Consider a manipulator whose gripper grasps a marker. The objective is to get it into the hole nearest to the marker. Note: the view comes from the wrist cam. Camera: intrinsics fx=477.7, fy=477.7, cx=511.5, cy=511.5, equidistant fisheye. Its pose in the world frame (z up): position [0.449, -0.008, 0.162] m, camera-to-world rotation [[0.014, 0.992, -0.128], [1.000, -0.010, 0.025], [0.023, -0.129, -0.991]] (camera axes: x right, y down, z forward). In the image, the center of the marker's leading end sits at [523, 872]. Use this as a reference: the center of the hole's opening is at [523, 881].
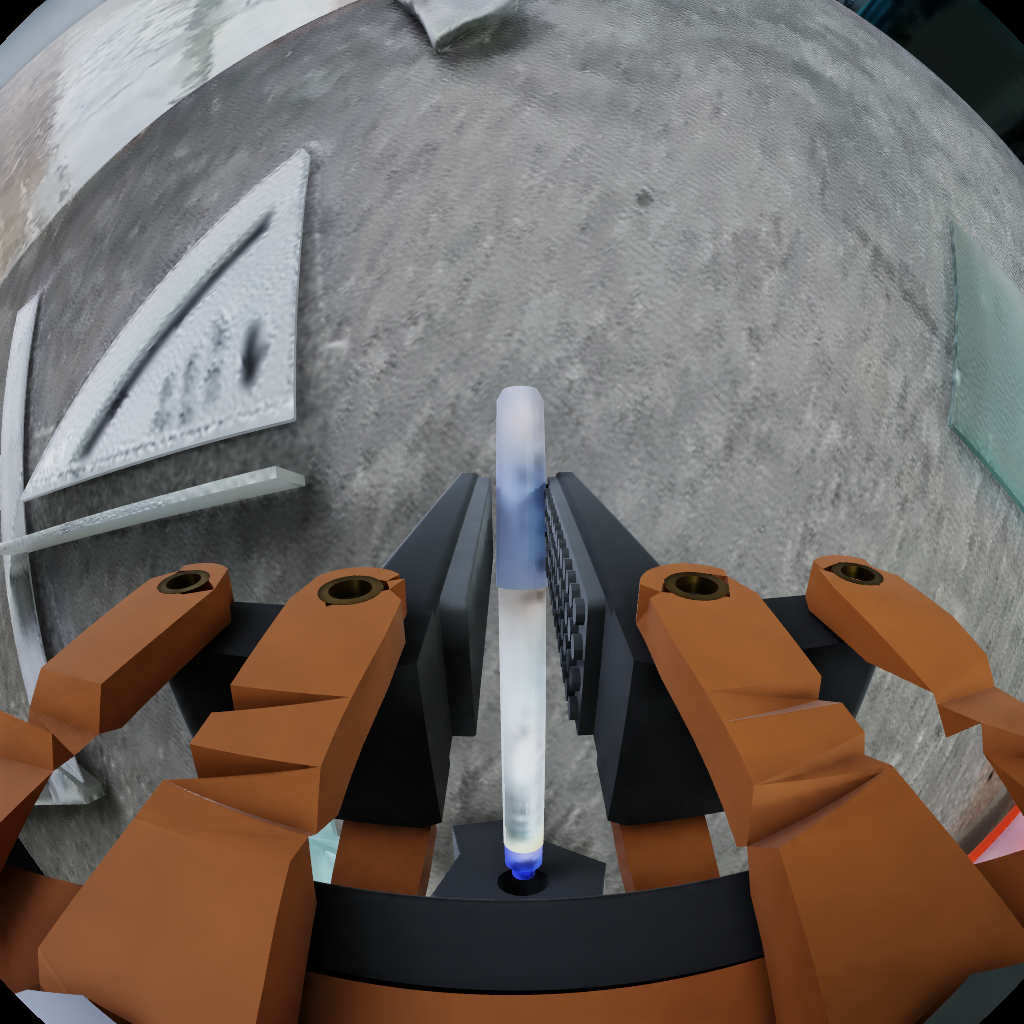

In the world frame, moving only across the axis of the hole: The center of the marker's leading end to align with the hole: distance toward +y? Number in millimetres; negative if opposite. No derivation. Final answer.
-0.3
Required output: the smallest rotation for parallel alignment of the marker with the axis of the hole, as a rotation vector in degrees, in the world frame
[0, -9, 0]
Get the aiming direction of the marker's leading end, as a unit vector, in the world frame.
[0.99, 0.00, -0.15]
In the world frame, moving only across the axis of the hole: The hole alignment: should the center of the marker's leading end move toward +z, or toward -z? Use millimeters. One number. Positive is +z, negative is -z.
2.5
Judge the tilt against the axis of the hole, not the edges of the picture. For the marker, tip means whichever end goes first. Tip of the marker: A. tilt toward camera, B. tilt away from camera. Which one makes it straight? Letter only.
A
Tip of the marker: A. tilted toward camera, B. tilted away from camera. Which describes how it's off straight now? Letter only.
B
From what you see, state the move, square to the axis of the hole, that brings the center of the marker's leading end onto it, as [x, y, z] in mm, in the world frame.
[0.0, -0.3, 2.5]
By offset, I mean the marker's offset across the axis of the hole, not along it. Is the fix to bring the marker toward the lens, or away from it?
Toward the lens, 2.5 mm.
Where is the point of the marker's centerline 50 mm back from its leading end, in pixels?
[523, 730]
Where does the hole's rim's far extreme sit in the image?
[522, 867]
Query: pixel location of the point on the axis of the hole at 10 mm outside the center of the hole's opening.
[522, 854]
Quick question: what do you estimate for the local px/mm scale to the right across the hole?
3.5
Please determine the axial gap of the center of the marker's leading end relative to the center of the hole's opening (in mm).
1.5 mm
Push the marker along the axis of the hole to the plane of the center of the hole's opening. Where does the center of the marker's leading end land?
[523, 876]
